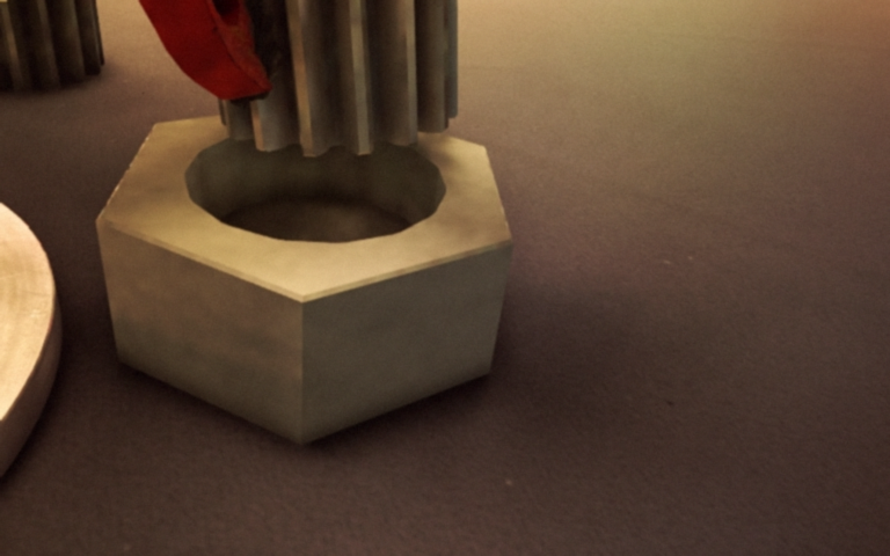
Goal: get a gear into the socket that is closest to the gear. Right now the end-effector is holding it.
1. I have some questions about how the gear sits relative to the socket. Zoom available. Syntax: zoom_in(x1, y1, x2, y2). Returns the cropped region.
zoom_in(110, 0, 620, 510)
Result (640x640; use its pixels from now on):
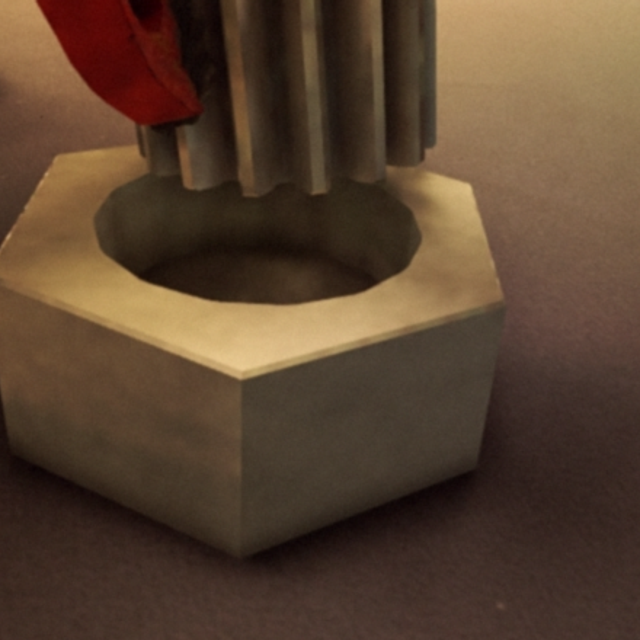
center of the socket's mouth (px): (262, 221)
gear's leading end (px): (290, 145)
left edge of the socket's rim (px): (94, 213)
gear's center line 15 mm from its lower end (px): (282, 39)
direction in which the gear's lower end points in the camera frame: [0.01, 0.87, 0.50]
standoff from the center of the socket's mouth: 5.2 mm
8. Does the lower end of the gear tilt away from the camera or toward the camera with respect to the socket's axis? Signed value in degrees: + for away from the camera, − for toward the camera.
-5
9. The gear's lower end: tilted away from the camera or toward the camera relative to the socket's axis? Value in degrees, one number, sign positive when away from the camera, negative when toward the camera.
-5
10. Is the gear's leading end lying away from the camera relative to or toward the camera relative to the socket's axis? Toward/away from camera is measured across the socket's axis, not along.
away
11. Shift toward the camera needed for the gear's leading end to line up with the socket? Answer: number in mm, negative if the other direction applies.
14.6
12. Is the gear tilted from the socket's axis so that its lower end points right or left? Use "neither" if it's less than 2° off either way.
right
